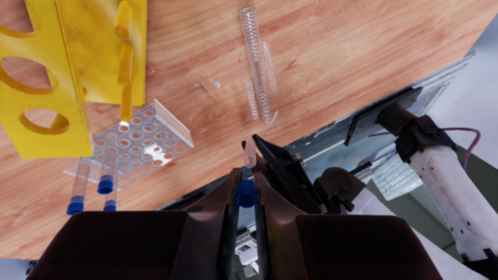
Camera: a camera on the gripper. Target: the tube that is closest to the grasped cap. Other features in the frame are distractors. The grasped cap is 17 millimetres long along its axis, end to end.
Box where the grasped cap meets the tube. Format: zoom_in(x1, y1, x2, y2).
zoom_in(200, 120, 300, 220)
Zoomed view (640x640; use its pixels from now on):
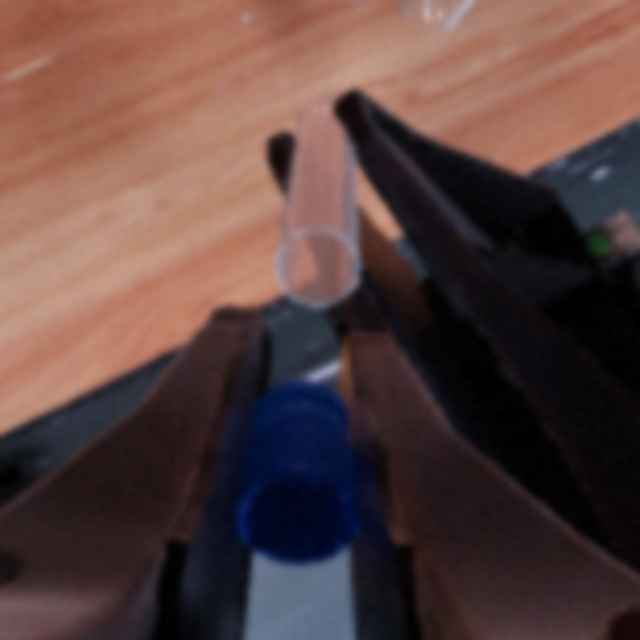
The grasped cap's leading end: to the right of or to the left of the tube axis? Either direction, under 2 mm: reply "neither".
neither
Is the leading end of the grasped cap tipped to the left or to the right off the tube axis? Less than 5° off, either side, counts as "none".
none
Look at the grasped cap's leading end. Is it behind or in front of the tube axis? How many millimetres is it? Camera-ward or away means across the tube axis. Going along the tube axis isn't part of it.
3 mm behind
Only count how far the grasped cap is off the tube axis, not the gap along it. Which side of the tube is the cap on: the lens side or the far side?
the far side
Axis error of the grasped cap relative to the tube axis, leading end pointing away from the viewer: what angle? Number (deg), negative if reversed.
-10
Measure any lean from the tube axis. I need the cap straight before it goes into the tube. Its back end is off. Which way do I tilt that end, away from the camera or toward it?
Toward the camera.
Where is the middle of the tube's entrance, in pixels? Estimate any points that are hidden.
(317, 267)
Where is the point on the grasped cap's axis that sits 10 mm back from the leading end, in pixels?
(298, 473)
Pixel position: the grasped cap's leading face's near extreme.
(303, 372)
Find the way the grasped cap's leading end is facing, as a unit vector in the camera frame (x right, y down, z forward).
[0.02, -0.46, 0.89]
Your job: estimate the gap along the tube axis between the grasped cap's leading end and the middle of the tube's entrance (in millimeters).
33
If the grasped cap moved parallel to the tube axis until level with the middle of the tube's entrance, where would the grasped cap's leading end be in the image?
(309, 287)
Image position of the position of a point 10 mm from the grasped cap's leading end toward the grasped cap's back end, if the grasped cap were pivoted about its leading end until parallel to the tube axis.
(297, 459)
